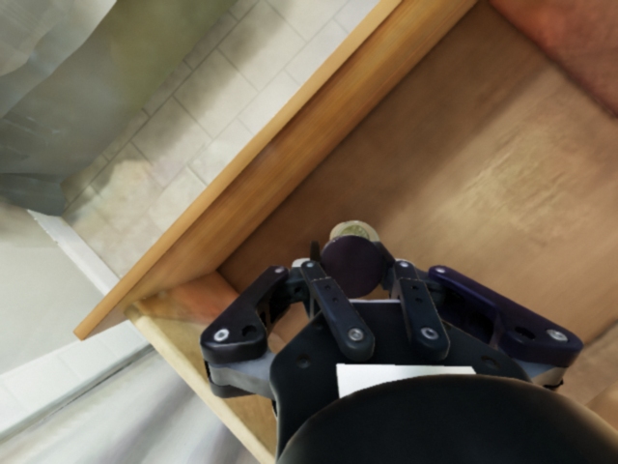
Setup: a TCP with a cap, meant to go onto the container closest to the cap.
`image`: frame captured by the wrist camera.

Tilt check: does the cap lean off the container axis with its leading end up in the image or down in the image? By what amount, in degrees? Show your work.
Leading end at [348, 263]
10 mm back along its center line: [351, 266]
If it were straight, that would be at [349, 266]
The difference has a component of 0.4 px down in the image
At about 1.45 px/mm, that's 0.4 / 1.45 = 0.3 mm
Its back end leans asin(0.3 / 10) = 2° that way, so its leading end points up in the image
=> Up, 2 degrees
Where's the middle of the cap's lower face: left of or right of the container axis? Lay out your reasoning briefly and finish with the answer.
Leading end at [348, 263], container at [356, 244]
Gap along the axis ≈ 24.4 mm
Pushed straight on, it lands at [345, 258]
Its miss has a component of 11.4 px left
Scale that way ≈ 1.19 px/mm
Offset = 11.4 / 1.19 = 9.6 mm
=> Left
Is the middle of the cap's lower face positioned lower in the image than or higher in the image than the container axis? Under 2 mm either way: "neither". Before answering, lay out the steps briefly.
Leading end at [348, 263], container at [356, 244]
Gap along the axis ≈ 24.4 mm
Pushed straight on, it lands at [345, 258]
Its miss has a component of 14.1 px down in the image
Scale that way ≈ 1.17 px/mm
Offset = 14.1 / 1.17 = 12.1 mm
=> Lower
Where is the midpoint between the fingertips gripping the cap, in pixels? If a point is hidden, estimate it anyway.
[344, 251]
